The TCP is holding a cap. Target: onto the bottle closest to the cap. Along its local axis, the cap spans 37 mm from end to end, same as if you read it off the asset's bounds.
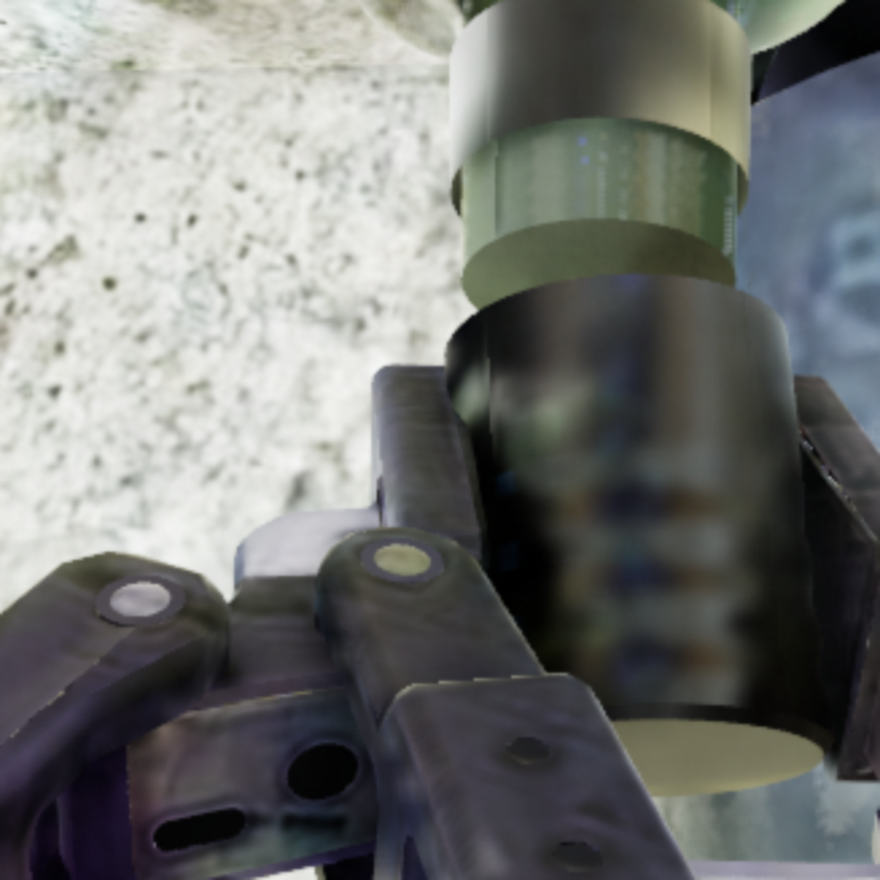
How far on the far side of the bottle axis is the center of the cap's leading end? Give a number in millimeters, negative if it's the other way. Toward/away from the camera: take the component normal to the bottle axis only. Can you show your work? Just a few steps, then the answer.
Leading end at (613, 352), bottle at (596, 284)
Gap along the axis ≈ 13.7 mm
Pushed straight on, it lands at (613, 221)
Its miss has a component of 62.5 px toward the camera
Scale that way ≈ 4.79 px/mm
Offset = 62.5 / 4.79 = 13.0 mm
Final answer: -13.0

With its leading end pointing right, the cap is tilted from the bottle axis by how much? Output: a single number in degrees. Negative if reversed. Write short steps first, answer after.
Leading end at (613, 352)
30 mm back along its center line: (635, 674)
If it were straight, that would be at (611, 675)
The difference has a component of 23.3 px right
At about 12.11 px/mm, that's 23.3 / 12.11 = 1.9 mm
Its tail end leans asin(1.9 / 30) = 4° that way, so its leading end points left
Final answer: -4

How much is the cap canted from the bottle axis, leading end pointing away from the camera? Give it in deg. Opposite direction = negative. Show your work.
Leading end at (613, 352)
30 mm back along its center line: (635, 674)
If it were straight, that would be at (611, 675)
The difference has a component of 0.9 px toward the camera
At about 3.04 px/mm, that's 0.9 / 3.04 = 0.3 mm
Its tail end leans asin(0.3 / 30) = 1° that way, so its leading end points away from the camera
Final answer: 1
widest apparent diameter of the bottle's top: 277 px
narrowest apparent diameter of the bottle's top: 124 px
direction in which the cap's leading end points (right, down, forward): [0.02, -0.90, 0.43]
